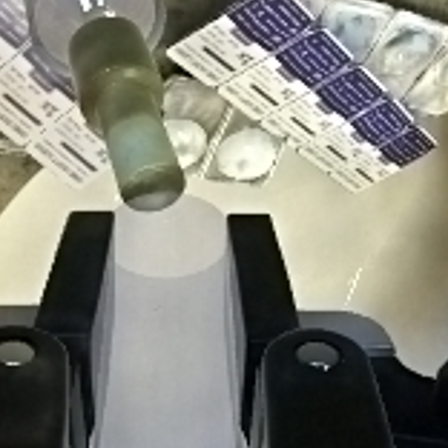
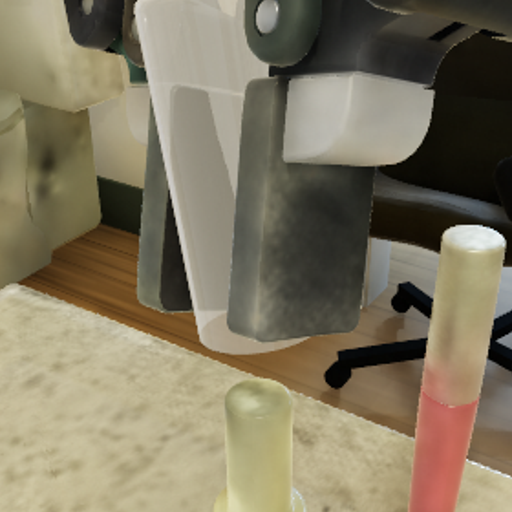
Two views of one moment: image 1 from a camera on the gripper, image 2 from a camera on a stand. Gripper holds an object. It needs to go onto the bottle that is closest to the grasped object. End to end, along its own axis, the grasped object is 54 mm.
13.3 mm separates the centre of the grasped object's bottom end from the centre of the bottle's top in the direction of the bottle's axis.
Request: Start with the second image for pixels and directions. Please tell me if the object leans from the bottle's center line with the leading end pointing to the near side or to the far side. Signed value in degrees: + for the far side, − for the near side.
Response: -10

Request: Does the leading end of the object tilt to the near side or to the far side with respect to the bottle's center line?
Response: Near side

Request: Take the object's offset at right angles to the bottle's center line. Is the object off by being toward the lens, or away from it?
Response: Away from the lens, 2 mm.

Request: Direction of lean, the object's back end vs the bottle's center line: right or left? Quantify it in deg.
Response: 9 deg left
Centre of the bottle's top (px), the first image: (154, 191)
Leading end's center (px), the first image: (166, 237)
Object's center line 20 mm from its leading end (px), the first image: (166, 332)
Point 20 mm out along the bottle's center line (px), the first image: (183, 272)
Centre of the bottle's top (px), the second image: (258, 396)
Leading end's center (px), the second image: (261, 326)
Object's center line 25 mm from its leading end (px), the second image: (237, 182)
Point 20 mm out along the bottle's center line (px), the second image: (257, 298)
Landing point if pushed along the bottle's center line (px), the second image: (262, 388)
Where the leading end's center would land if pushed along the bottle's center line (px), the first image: (148, 185)
